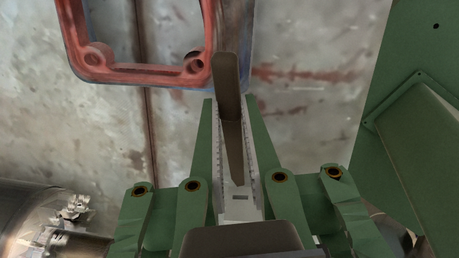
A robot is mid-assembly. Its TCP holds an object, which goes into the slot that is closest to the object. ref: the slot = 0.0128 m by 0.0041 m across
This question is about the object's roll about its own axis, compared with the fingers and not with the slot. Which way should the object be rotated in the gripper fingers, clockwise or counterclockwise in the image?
Counterclockwise
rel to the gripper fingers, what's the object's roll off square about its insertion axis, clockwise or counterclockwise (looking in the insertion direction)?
clockwise
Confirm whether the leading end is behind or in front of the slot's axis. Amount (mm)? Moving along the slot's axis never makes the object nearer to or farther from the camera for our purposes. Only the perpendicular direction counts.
behind, 0.4 mm
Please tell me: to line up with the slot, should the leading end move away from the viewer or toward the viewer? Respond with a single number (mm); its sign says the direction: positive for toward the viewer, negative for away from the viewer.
+0.4
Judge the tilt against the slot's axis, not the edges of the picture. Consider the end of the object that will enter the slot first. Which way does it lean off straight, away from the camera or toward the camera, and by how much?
Away from the camera, 5°
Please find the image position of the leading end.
[238, 186]
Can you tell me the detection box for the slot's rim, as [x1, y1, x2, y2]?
[232, 194, 248, 199]
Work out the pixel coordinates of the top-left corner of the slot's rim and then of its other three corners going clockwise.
[232, 194], [248, 195], [248, 199], [232, 199]
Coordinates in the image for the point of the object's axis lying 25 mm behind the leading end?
[236, 167]
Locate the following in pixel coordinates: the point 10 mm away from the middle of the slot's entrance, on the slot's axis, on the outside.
[239, 189]
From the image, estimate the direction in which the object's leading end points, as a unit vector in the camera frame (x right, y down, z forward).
[0.08, 0.68, 0.73]
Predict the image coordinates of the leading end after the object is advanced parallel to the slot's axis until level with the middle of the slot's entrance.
[240, 196]
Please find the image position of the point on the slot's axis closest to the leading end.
[238, 186]
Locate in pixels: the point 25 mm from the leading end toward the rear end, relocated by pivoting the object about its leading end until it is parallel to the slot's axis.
[234, 165]
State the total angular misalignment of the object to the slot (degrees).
5 degrees
